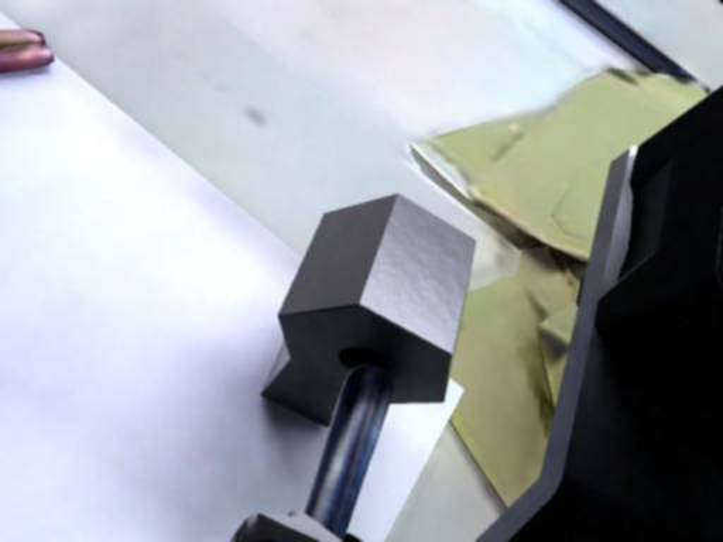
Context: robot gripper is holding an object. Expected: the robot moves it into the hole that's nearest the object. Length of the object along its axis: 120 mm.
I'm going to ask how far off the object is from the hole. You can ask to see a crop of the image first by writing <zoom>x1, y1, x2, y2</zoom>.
<zoom>230, 250, 520, 540</zoom>
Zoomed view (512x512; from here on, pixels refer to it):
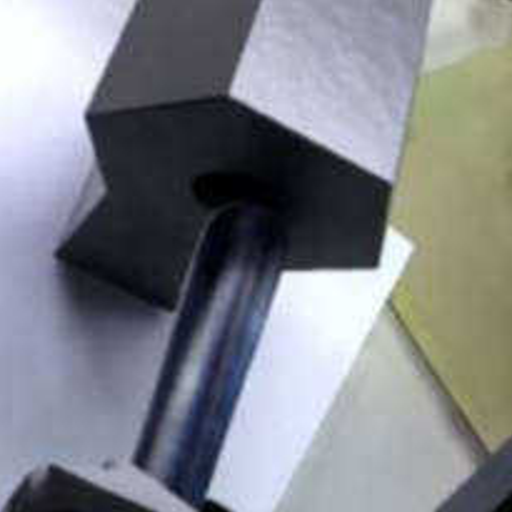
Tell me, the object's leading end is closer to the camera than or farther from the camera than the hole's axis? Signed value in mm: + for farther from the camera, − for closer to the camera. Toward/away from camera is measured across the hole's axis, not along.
4
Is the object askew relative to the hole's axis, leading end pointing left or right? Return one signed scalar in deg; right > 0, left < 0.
1
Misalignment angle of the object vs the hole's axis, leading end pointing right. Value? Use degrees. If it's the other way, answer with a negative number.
1
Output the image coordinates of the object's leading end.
(252, 220)
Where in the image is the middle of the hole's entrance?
(235, 197)
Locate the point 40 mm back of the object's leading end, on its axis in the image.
(180, 436)
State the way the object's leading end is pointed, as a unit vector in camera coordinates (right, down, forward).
[0.29, -0.75, 0.60]
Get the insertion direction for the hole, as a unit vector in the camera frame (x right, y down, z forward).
[0.28, -0.76, 0.59]
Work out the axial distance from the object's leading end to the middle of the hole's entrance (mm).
1 mm
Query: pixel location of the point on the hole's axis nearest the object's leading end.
(233, 203)
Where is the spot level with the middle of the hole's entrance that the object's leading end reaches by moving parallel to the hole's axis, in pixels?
(253, 214)
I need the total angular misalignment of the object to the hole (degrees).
1 degree
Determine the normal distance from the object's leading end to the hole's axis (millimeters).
6 mm
